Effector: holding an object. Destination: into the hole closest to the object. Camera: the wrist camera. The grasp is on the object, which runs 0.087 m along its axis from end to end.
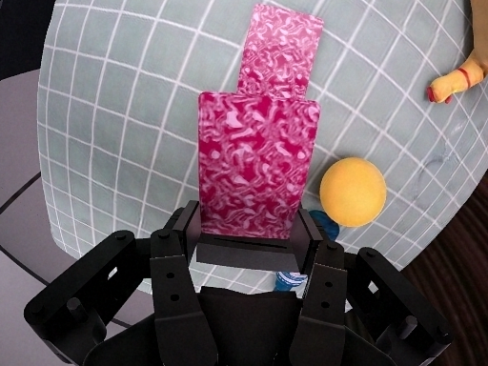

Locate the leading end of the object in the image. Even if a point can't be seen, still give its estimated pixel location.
(245, 236)
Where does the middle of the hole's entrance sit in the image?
(250, 243)
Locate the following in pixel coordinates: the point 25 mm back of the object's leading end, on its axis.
(249, 206)
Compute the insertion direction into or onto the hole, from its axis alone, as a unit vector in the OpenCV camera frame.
[-0.16, 0.83, 0.54]
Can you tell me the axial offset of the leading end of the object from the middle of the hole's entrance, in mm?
25
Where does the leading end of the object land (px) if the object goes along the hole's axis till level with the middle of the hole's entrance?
(239, 260)
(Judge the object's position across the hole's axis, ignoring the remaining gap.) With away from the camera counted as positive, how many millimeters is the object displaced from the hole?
-19 mm
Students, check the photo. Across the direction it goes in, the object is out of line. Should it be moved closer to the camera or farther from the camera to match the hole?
Farther
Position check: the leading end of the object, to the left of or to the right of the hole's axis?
Left
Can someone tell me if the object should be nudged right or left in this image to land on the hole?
It should be nudged right.
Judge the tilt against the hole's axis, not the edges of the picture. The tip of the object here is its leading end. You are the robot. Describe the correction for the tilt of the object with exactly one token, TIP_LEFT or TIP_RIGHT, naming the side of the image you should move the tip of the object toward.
TIP_LEFT
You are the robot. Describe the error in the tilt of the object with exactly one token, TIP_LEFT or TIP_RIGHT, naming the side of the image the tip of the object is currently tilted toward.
TIP_RIGHT
